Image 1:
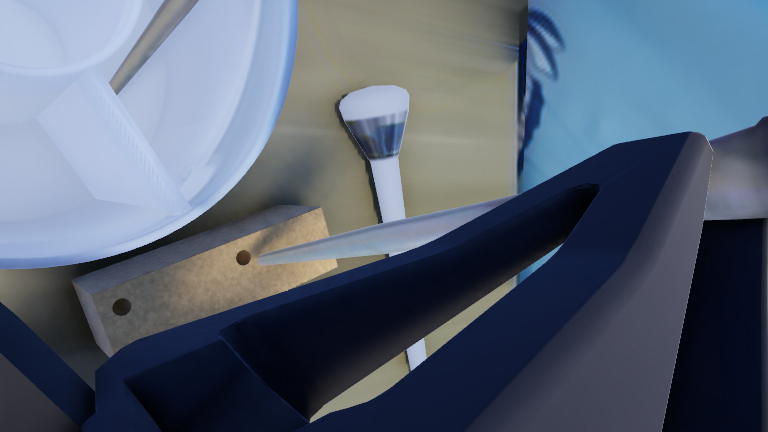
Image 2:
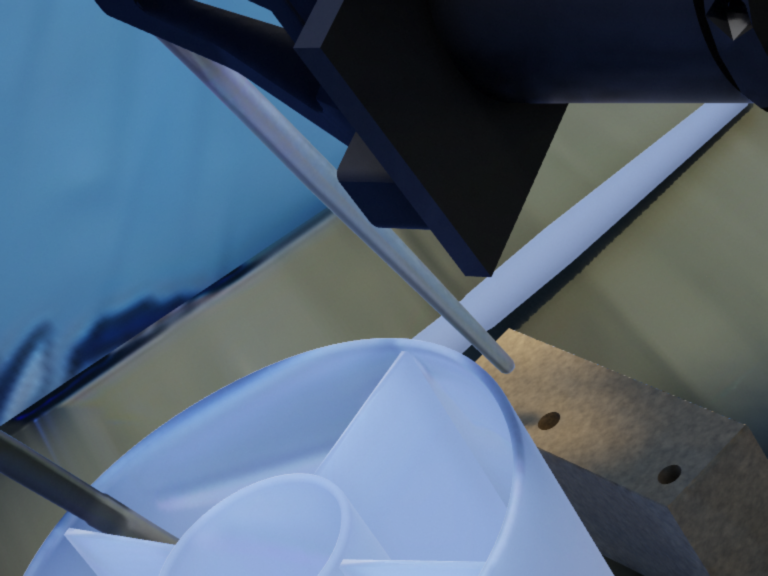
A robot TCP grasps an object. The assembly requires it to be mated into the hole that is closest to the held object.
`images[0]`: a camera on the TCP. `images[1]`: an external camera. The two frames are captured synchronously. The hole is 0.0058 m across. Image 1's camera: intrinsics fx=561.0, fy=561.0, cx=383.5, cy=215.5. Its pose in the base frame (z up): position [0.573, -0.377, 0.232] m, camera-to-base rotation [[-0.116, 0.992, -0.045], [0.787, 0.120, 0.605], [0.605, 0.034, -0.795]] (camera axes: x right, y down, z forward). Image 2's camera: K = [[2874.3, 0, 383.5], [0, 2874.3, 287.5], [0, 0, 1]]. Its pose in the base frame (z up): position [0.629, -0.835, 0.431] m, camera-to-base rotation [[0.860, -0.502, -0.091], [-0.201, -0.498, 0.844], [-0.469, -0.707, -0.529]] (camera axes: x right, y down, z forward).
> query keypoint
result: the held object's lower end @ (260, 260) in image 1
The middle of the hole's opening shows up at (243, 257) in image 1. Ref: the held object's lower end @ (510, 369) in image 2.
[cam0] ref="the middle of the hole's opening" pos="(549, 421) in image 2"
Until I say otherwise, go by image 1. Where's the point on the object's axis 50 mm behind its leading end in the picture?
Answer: (334, 247)

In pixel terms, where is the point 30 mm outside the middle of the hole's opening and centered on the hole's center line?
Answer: (280, 266)

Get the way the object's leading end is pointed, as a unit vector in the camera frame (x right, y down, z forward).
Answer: [-0.58, 0.13, 0.80]

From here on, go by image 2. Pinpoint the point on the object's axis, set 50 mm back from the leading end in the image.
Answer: (381, 239)

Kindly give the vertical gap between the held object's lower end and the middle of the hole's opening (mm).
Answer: 19.8 mm

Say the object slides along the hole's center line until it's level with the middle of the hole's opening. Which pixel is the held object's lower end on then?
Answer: (548, 428)

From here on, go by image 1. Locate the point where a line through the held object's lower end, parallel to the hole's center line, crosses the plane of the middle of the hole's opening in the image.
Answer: (237, 255)

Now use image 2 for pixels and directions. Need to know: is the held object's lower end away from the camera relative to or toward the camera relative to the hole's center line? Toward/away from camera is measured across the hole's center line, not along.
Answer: Toward

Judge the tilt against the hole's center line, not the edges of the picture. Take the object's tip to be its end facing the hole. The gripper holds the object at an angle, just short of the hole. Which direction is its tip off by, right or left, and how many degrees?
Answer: Right, 9.6 degrees

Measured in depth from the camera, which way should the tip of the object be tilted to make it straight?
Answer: Toward the camera

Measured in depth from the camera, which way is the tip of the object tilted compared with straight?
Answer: Away from the camera

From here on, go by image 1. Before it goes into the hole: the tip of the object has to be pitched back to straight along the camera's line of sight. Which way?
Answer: Toward the lens
